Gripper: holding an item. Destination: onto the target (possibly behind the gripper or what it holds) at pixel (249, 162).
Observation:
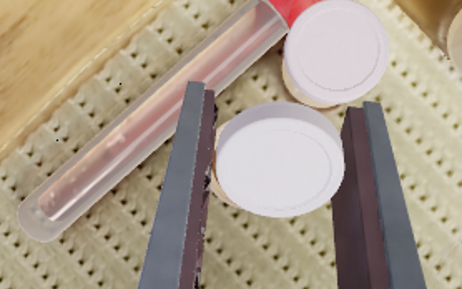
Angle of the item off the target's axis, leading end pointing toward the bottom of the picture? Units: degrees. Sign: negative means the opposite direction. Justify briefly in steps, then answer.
Leading end at [279, 152]
10 mm back along its center line: [280, 187]
If it were straight, that would be at [282, 151]
The difference has a component of 36.2 px toward the bottom of the picture
At about 5.69 px/mm, that's 36.2 / 5.69 = 6.4 mm
Its tail end leans asin(6.4 / 10) = 40° that way, so its leading end points toward the top of the picture
Answer: -40

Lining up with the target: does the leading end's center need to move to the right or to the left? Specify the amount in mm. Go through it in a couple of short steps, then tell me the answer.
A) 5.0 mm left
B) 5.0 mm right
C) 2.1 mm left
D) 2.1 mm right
Leading end at [279, 152], target at [249, 162]
Gap along the axis ≈ 27.7 mm
Pushed straight on, it lands at [271, 156]
Its miss has a component of 21.9 px to the right
Scale that way ≈ 4.42 px/mm
Offset = 21.9 / 4.42 = 5.0 mm
Answer: A

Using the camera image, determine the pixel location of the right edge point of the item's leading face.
[342, 154]

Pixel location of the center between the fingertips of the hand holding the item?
[277, 134]

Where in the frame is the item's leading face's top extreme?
[279, 100]

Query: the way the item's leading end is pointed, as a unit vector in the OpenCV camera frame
[0.06, -0.59, 0.81]
